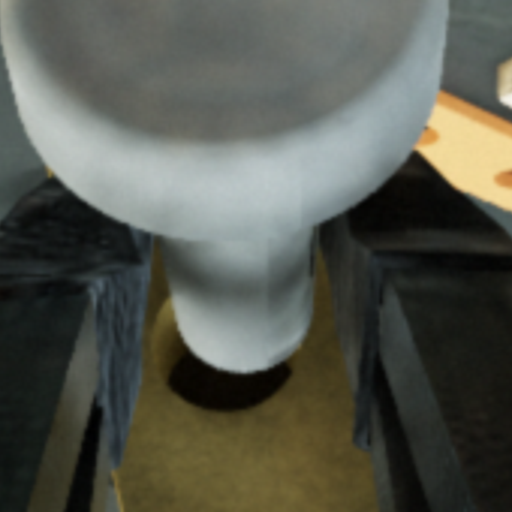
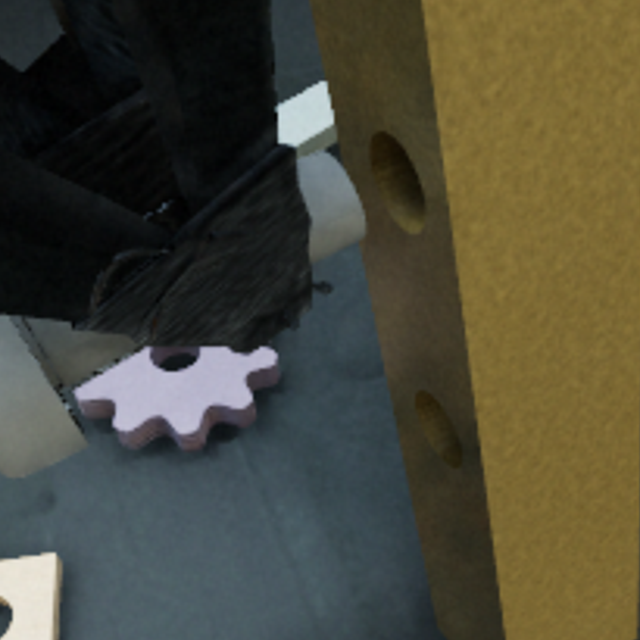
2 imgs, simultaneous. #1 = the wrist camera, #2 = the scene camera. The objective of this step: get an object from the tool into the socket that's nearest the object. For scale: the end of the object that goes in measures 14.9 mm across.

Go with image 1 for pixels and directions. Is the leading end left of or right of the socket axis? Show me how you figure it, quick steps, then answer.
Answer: Leading end at (244, 311), socket at (225, 341)
Gap along the axis ≈ 8.0 mm
Pushed straight in, it lands at (245, 337)
Its miss has a component of 20.1 px right
Scale that way ≈ 9.35 px/mm
Offset = 20.1 / 9.35 = 2.1 mm
Answer: Right

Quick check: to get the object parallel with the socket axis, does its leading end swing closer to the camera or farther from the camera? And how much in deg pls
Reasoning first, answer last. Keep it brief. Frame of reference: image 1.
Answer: Leading end at (244, 311)
50 mm back along its center line: (224, 18)
If it were straight, that would be at (229, 60)
The difference has a component of 42.9 px farther from the camera
At about 11.82 px/mm, that's 42.9 / 11.82 = 3.6 mm
Its rear end leans asin(3.6 / 50) = 4° that way, so its leading end points closer to the camera
Answer: Farther, 4°

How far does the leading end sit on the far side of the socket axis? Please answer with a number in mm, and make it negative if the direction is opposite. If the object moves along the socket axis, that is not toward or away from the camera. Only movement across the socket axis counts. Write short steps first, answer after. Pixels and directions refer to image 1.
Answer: Image 1: leading end at (244, 311), socket at (225, 341)
Image 2: leading end at (342, 195), socket at (397, 183)
Let g be the gap along the axis, d the offset away from image 1's camera, and s the offset to the right in image 1
s ≈ 2.1 mm
In image 1 it looks 2.9 mm out along the axis: 0.34 g + 0.94 d - 0.02 s = 2.9
In image 2 it looks 8.1 mm out along the axis: 0.92 g + 0.24 d + 0.31 s = 8.1
Solving: g = 8.0 mm, d = 0.2 mm
Answer: 0.2
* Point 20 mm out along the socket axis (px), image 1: (218, 269)
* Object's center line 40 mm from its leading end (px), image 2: (70, 314)
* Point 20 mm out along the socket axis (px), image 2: (273, 229)
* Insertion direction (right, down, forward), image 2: [0.79, -0.41, 0.45]
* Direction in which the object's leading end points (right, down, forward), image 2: [0.79, -0.46, 0.40]
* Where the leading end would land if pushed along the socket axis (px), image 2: (389, 177)

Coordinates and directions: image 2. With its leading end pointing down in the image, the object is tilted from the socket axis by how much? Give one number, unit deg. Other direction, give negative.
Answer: -3

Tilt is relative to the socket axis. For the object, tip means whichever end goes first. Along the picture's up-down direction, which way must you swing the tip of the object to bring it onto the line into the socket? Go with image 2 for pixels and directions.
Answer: Downward
